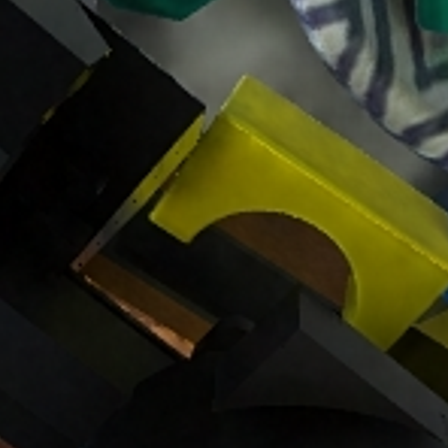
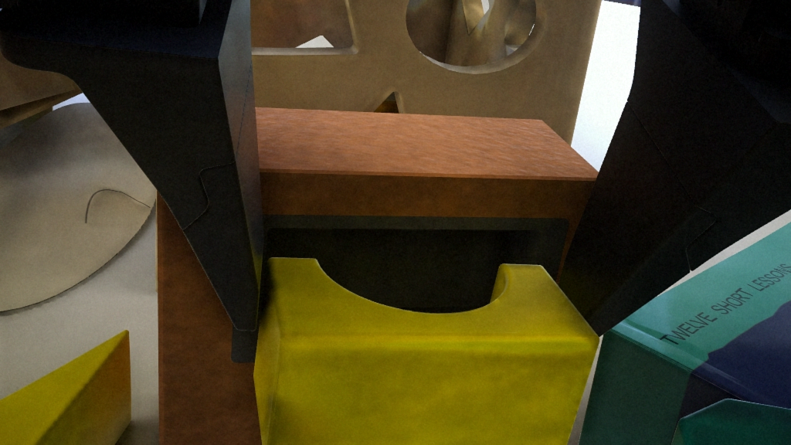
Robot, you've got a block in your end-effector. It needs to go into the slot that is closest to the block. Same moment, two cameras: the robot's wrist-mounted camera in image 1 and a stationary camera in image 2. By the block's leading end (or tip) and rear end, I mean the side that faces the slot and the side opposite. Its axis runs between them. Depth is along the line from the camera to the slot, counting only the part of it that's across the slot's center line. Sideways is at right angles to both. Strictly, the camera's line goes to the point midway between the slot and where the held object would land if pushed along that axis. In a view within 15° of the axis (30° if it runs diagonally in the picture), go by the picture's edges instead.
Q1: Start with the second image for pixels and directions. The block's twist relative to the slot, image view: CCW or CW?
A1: CW

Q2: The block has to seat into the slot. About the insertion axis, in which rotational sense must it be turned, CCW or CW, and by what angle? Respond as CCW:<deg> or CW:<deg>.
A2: CCW:3

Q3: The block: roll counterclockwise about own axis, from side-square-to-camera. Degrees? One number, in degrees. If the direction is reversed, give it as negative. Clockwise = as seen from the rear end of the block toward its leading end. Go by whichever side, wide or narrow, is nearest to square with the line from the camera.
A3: -29

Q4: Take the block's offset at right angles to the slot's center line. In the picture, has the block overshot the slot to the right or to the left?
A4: It has overshot to the left.

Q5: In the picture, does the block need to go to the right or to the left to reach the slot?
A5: It needs to go to the right.

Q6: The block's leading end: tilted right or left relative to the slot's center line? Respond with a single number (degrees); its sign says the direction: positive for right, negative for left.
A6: -1
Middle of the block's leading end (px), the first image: [273, 263]
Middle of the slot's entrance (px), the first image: [240, 288]
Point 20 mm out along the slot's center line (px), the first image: [289, 230]
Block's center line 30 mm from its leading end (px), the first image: [349, 169]
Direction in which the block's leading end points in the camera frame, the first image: [-0.55, 0.70, 0.45]
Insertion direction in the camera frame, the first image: [-0.57, 0.69, 0.44]
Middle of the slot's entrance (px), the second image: [401, 290]
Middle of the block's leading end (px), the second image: [399, 318]
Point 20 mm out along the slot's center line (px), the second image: [421, 339]
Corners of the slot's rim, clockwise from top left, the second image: [266, 227], [541, 230], [518, 345], [260, 350]
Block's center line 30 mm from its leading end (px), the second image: [436, 403]
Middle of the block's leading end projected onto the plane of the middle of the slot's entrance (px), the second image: [390, 295]
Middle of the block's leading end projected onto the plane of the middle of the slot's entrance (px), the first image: [249, 290]
